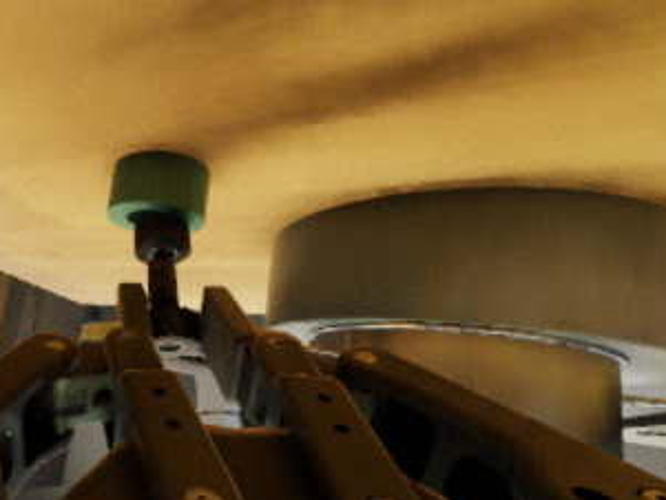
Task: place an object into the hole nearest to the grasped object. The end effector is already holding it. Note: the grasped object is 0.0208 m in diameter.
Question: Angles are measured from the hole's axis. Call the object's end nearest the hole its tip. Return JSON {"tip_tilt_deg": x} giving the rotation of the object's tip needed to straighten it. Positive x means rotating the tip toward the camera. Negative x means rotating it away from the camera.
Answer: {"tip_tilt_deg": 16.4}

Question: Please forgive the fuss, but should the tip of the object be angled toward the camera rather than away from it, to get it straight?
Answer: Yes

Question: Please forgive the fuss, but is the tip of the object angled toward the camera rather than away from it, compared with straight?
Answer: No

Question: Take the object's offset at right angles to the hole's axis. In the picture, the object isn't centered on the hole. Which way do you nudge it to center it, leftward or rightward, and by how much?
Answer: Leftward, 3.0 mm

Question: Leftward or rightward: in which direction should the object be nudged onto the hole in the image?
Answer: Leftward

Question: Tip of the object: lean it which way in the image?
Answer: Right

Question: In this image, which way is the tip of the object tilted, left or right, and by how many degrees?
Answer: Left, 9.8 degrees

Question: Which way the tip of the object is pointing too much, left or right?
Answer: It points too much to the left.
